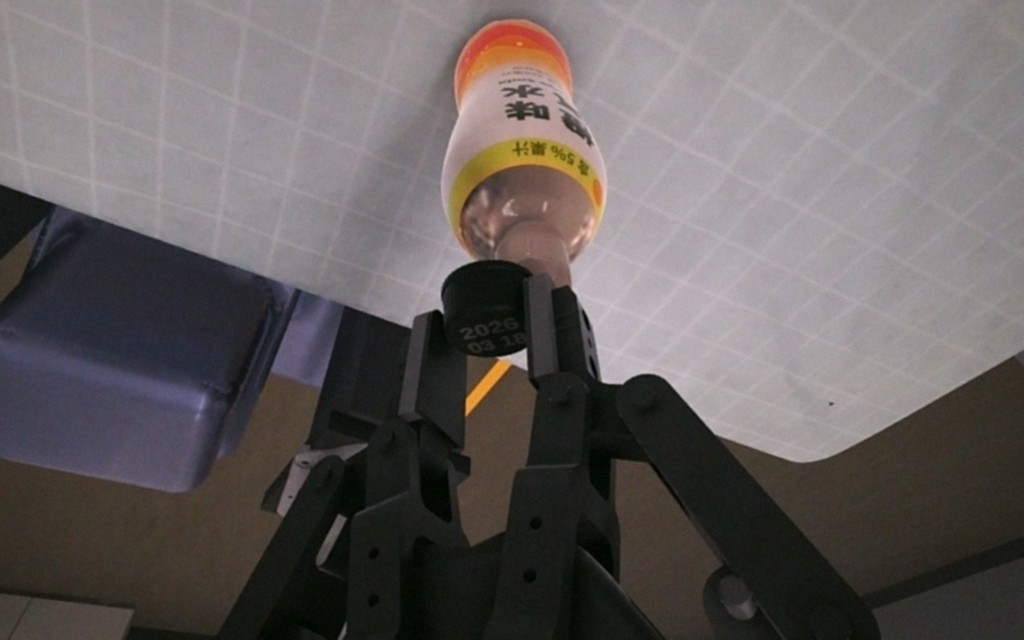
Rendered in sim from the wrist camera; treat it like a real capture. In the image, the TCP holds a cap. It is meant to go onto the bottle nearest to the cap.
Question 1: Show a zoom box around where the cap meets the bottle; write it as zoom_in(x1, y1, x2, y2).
zoom_in(330, 80, 610, 360)
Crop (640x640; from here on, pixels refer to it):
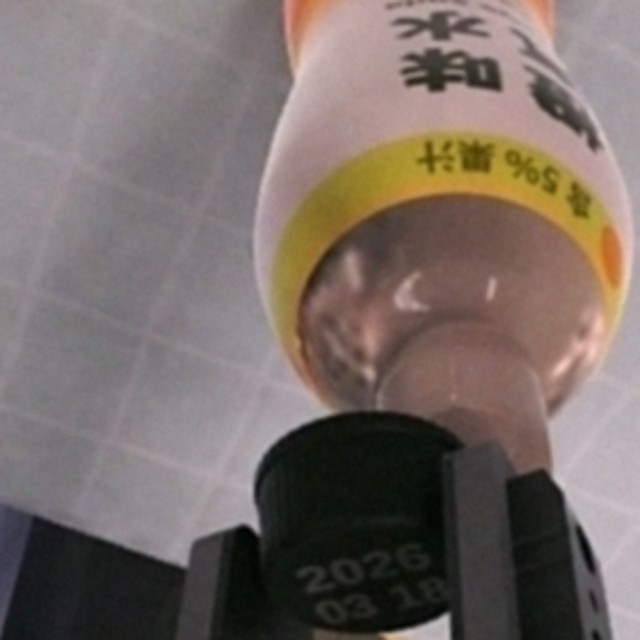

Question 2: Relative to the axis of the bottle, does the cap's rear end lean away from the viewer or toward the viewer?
away

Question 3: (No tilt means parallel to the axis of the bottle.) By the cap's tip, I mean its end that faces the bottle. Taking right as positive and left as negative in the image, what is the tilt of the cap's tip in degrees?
-2°

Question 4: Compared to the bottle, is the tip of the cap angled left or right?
Left.

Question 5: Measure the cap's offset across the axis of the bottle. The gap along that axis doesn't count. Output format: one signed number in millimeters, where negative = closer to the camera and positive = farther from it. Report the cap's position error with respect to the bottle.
-5

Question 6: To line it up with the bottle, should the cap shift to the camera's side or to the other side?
the other side
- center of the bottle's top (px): [466, 475]
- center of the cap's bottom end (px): [366, 481]
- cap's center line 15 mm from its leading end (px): [372, 573]
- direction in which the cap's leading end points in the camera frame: [-0.08, -0.82, 0.56]
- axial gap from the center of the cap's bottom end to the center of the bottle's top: 6 mm
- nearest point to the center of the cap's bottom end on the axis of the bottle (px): [468, 502]
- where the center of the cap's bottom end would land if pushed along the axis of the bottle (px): [365, 455]
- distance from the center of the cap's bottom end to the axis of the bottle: 15 mm
